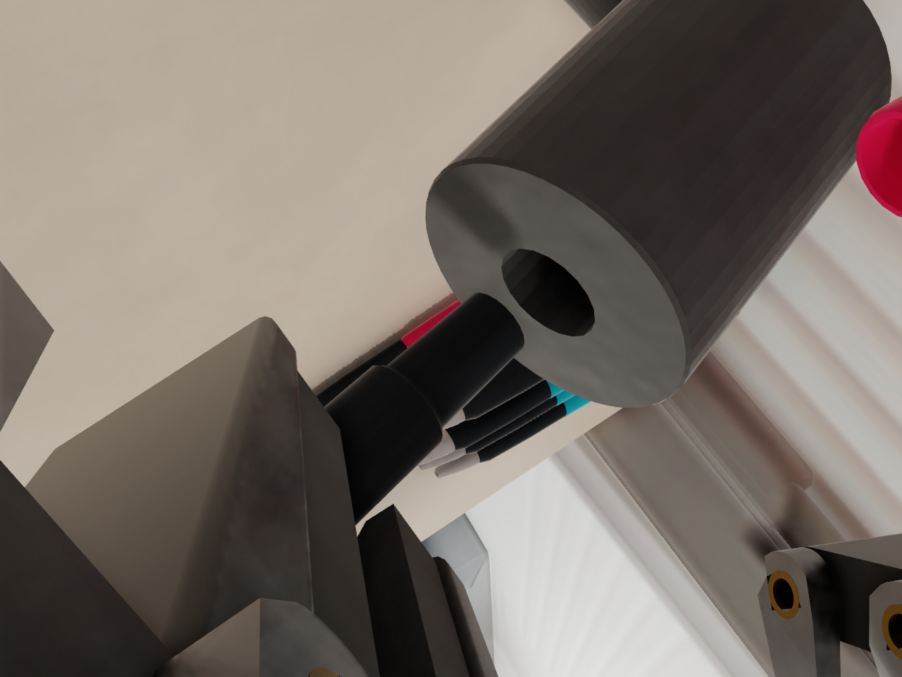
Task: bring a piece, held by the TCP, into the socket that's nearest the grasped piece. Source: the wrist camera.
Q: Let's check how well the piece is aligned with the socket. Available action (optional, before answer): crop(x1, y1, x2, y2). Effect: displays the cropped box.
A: crop(310, 120, 710, 520)
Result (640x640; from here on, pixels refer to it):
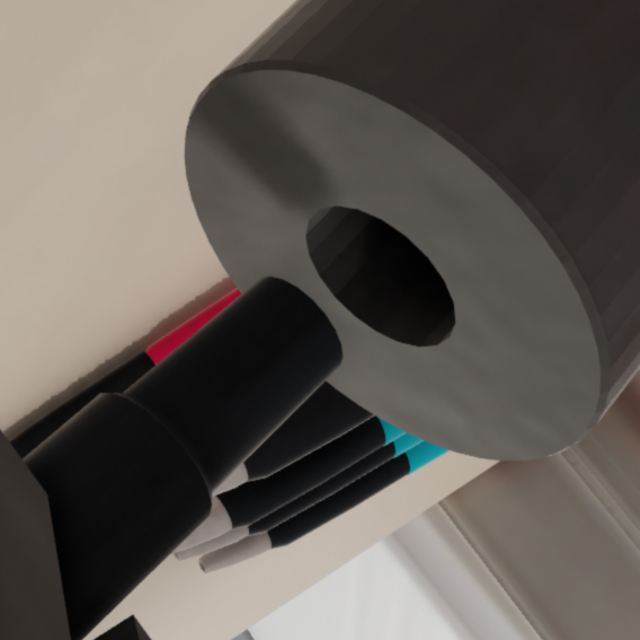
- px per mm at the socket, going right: 14.3
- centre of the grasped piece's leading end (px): (297, 325)
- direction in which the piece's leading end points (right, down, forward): [0.68, -0.60, 0.43]
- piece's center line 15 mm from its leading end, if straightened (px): (153, 480)
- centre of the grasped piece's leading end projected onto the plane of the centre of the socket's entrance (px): (368, 247)
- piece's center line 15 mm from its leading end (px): (140, 467)

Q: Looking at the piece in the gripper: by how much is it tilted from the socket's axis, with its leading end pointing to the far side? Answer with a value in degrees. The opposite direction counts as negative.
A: 0
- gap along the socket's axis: 8.1 mm

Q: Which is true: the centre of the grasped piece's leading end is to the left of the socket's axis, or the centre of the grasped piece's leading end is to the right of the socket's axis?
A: left

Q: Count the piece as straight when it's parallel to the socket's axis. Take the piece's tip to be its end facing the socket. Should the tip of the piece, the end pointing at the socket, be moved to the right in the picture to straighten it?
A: No

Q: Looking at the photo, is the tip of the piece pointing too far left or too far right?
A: It's pointing too far right.
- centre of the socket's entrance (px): (378, 278)
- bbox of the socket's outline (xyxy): [306, 206, 454, 346]

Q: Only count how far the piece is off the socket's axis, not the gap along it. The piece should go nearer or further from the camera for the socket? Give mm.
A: Further, 2.1 mm.

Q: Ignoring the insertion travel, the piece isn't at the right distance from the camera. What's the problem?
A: It's too close to the camera.
